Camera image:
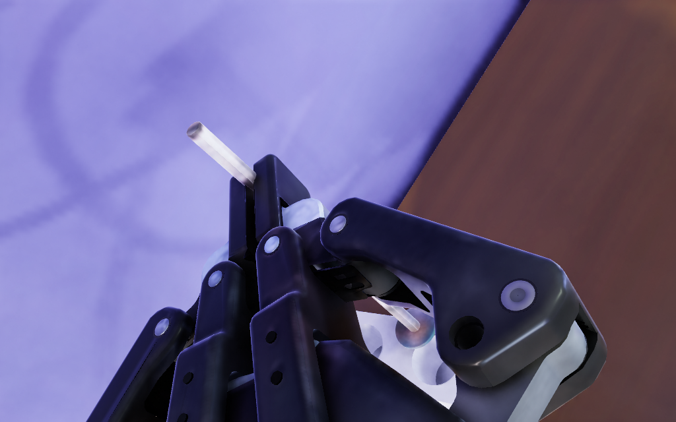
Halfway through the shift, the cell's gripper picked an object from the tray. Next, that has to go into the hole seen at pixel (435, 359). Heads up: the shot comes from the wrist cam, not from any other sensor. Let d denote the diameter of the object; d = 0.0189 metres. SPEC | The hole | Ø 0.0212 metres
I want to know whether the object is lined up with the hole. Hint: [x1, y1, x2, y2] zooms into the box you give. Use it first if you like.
[340, 250, 490, 400]
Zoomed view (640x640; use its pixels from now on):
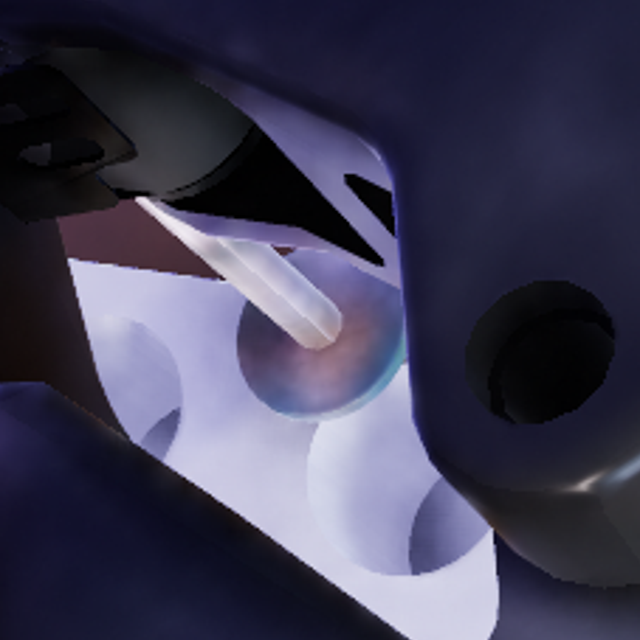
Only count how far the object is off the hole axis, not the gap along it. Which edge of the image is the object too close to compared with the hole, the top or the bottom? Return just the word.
top
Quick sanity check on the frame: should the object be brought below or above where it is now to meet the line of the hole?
Below
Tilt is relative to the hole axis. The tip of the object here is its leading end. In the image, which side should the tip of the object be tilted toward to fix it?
Left
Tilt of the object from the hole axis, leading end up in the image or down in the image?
Down
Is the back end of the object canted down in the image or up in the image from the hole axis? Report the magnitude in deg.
4° up
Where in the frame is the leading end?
(327, 333)
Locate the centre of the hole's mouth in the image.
(406, 467)
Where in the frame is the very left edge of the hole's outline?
(306, 485)
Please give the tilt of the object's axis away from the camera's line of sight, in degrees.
35
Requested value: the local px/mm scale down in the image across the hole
9.9
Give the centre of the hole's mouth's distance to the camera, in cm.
24.8 cm
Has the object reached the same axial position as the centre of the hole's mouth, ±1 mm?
No
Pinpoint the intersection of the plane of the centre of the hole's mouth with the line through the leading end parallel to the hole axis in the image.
(354, 357)
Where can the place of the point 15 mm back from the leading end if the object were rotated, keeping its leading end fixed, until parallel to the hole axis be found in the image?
(267, 280)
